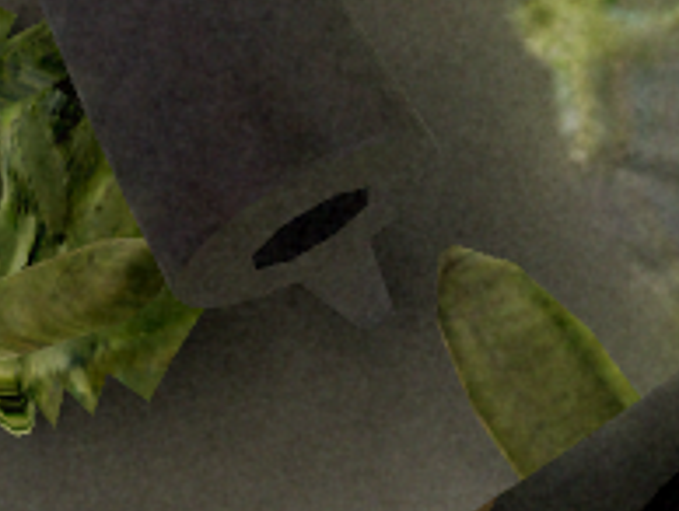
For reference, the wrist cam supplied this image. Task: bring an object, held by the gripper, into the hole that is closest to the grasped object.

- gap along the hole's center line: 9.6 mm

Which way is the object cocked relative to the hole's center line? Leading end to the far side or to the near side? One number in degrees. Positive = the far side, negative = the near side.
-1.0

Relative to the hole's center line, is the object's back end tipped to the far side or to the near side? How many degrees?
far side, 1.0°
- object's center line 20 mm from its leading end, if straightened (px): (564, 426)

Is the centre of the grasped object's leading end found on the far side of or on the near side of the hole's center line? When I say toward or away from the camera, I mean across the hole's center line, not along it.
near side
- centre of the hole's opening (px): (311, 229)
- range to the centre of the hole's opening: 9.6 cm
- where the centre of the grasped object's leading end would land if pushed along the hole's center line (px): (394, 170)

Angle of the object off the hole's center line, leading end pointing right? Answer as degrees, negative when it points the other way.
-1.2
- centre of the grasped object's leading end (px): (446, 250)
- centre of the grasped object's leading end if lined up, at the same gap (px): (359, 310)
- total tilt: 1.6°
